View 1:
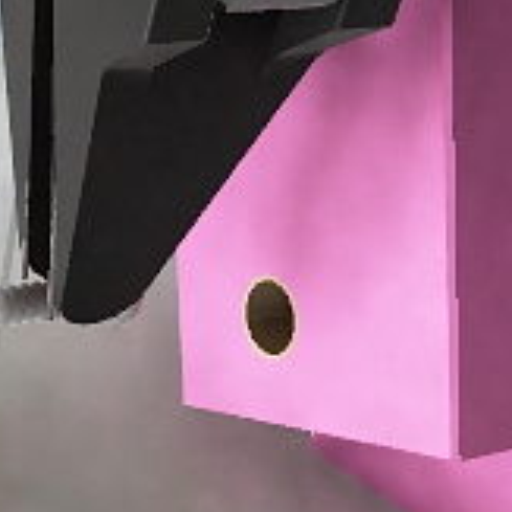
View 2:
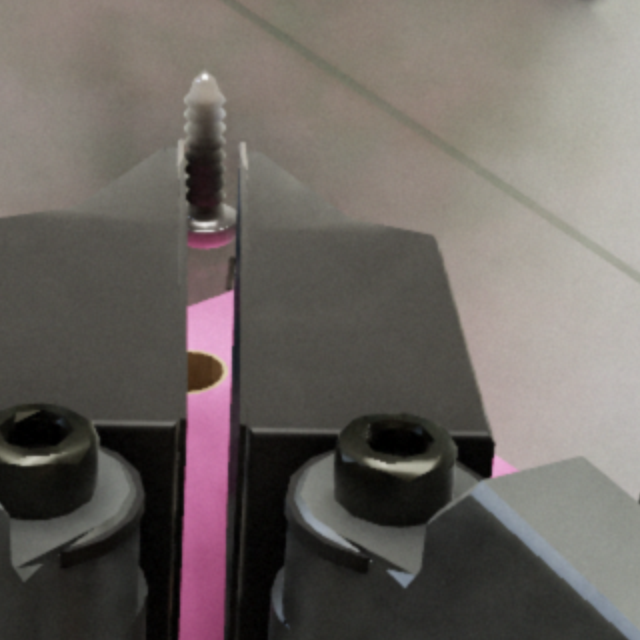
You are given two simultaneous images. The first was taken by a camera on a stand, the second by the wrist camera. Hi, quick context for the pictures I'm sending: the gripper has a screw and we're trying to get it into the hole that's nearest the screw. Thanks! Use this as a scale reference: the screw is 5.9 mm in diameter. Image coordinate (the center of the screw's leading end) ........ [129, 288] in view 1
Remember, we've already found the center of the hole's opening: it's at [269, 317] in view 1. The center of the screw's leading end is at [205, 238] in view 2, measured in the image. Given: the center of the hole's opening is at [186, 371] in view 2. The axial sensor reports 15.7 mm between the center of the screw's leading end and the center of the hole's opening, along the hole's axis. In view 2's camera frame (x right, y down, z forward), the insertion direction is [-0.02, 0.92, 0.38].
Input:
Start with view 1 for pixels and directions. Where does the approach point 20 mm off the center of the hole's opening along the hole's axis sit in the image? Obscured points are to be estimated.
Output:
[86, 347]
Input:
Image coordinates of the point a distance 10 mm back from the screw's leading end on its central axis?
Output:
[29, 302]
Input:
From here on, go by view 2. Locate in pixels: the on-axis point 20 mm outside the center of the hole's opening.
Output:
[181, 173]
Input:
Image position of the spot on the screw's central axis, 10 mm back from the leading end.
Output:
[204, 131]
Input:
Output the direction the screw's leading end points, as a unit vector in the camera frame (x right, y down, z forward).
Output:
[-0.03, 0.93, 0.38]
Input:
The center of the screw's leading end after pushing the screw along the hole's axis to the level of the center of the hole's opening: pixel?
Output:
[208, 395]
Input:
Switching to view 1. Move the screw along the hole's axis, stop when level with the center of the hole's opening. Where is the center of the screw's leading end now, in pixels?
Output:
[272, 268]
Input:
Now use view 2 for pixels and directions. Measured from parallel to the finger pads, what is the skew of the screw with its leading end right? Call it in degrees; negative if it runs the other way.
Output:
3
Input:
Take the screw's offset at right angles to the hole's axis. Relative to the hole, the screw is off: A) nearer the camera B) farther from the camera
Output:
A
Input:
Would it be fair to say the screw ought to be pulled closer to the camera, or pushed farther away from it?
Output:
pushed
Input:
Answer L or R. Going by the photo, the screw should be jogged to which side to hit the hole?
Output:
L
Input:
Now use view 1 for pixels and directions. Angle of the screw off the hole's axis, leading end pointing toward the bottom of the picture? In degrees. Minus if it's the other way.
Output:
0
